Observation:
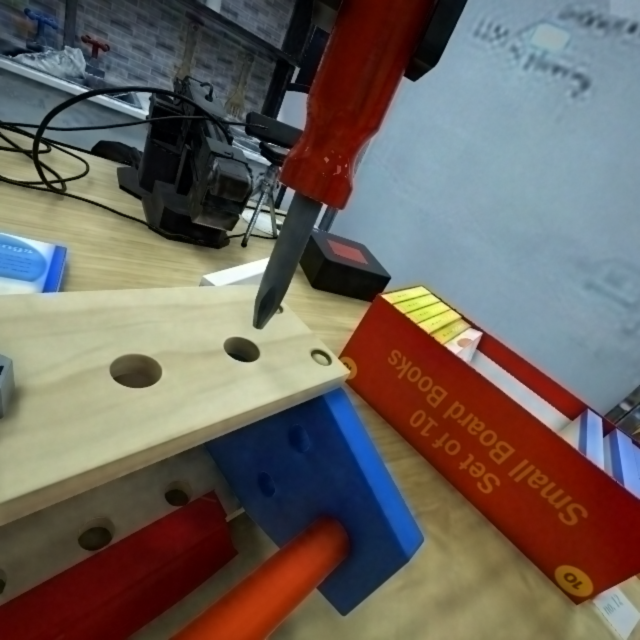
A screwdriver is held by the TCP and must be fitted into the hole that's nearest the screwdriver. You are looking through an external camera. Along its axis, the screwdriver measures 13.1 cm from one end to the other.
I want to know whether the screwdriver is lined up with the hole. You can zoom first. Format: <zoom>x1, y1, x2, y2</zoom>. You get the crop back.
<zoom>170, 270, 310, 410</zoom>
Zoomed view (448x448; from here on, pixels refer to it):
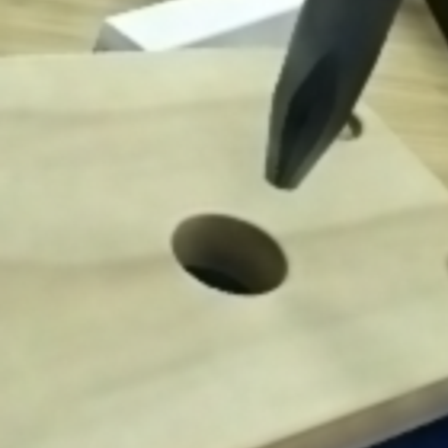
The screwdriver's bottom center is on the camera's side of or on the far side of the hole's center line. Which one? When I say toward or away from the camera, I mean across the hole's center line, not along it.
Far side
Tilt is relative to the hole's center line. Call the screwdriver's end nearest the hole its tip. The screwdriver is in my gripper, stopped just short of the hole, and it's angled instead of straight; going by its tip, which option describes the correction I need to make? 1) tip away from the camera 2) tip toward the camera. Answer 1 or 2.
1
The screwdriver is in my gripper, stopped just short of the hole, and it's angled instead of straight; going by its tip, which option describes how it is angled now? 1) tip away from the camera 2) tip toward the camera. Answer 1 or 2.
2
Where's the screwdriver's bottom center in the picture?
[279, 183]
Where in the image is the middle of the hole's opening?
[230, 252]
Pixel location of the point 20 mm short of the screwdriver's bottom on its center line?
[338, 37]
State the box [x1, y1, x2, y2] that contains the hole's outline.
[172, 213, 287, 294]
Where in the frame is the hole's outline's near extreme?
[214, 287]
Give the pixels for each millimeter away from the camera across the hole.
5.0
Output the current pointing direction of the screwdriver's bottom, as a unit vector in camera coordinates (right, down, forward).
[-0.40, 0.85, 0.34]
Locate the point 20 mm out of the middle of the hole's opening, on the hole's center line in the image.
[285, 126]
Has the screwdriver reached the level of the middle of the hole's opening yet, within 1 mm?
No
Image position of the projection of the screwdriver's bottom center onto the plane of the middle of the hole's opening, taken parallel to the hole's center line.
[249, 252]
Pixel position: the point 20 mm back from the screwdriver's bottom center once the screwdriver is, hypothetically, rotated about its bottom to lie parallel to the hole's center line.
[339, 48]
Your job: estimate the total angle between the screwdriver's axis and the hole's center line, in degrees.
9 degrees
